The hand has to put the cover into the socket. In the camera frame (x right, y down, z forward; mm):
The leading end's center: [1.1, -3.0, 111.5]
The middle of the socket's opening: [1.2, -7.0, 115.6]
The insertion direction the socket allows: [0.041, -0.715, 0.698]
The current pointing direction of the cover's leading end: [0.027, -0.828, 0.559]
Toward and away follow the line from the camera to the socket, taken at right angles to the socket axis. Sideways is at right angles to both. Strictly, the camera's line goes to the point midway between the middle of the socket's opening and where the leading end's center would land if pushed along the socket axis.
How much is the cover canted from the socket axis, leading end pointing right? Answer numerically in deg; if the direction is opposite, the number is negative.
-1
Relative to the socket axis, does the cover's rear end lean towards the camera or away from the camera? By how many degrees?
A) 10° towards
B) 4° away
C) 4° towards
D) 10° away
D
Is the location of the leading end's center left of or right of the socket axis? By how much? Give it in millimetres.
0.1 mm right
